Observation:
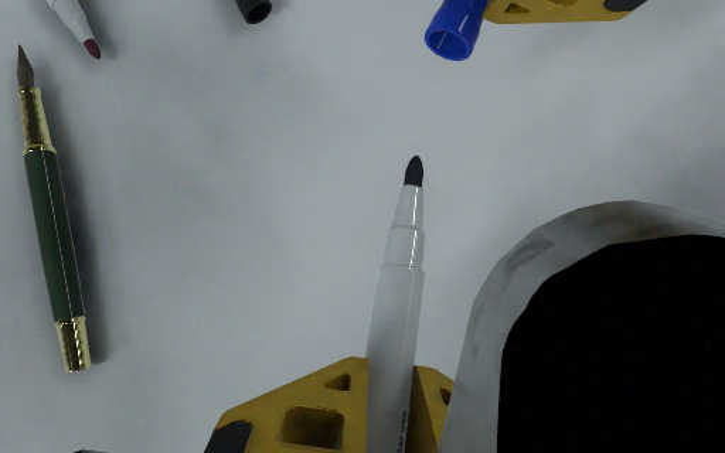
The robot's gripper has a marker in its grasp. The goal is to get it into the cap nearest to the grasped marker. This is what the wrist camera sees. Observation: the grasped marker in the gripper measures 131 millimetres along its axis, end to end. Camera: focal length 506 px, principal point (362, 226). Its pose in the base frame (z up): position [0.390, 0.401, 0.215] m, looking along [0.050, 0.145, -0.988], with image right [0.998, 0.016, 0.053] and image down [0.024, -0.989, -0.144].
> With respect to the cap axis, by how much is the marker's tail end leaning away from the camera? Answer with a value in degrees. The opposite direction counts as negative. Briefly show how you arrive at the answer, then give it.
If it were straight, the marker would be seen about 69° from end-on
It's seen about 69° from end-on
Its tail end leans 69 - 69 = 0°
=> 0

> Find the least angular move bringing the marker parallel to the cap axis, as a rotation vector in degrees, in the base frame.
[1, -1, -15]

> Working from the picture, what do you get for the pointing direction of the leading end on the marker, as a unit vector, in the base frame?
[0.14, 0.99, -0.06]

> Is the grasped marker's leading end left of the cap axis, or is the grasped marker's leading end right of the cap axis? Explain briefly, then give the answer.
Leading end at (416, 156), cap at (447, 45)
Gap along the axis ≈ 33.6 mm
Pushed straight in, it lands at (465, 46)
Its miss has a component of 17.0 px right
Scale that way ≈ 3.72 px/mm
Offset = 17.0 / 3.72 = 4.6 mm
=> Right

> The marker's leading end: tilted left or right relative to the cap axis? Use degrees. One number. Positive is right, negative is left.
-15

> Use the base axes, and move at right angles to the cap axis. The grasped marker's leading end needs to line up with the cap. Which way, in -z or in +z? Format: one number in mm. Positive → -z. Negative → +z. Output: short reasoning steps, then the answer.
Move right ≈ -4.6 mm, along [0.92, -0.39, 0.01]
Move away from the camera ≈ 2.6 mm, along [-0.01, -0.04, -1.00]
z: -4.6 × 0.01 + 2.6 × -1.0 = -2.6 mm
=> 2.6

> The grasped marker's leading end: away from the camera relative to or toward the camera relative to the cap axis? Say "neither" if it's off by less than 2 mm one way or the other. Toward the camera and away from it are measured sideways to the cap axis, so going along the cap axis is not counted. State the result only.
Toward

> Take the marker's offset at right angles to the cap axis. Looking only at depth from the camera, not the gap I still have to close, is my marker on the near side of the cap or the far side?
It's on the near side.

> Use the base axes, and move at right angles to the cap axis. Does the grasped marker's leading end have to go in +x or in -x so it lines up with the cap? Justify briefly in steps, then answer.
Move right ≈ -4.6 mm, along [0.92, -0.39, 0.01]
Move away from the camera ≈ 2.6 mm, along [-0.01, -0.04, -1.00]
x: -4.6 × 0.92 + 2.6 × -0.01 = -4.3 mm
=> -x

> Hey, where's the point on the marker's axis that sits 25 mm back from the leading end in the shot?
(403, 252)

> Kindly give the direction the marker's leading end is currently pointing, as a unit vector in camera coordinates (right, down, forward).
[0.15, -0.97, 0.21]

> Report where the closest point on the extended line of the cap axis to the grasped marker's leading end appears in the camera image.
(398, 152)
